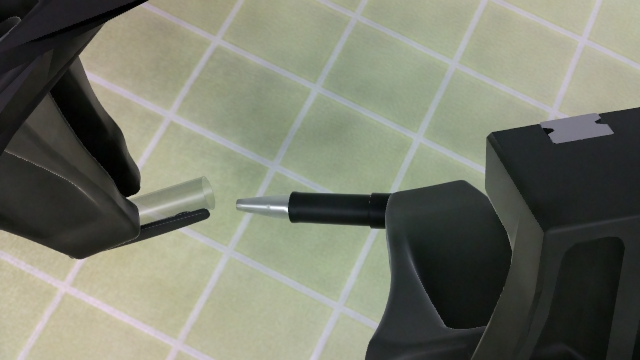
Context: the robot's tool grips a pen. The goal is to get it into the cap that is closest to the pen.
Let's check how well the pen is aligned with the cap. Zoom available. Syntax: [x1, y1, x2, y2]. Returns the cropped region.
[190, 100, 390, 300]
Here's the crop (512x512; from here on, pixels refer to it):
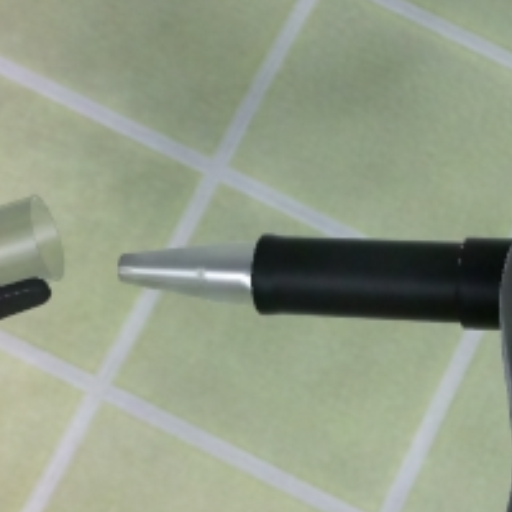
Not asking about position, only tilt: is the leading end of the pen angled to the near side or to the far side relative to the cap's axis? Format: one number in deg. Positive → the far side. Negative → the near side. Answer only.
7
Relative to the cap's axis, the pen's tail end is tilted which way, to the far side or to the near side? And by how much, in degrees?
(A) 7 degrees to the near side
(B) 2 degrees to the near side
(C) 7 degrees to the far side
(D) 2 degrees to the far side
A
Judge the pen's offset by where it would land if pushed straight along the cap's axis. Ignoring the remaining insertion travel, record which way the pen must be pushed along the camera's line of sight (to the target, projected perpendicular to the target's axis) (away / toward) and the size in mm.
Away, 3 mm
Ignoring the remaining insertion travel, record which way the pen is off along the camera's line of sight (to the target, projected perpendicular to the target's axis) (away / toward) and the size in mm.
Toward, 3 mm
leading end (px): [121, 268]
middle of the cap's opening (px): [47, 237]
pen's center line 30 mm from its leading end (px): [400, 280]
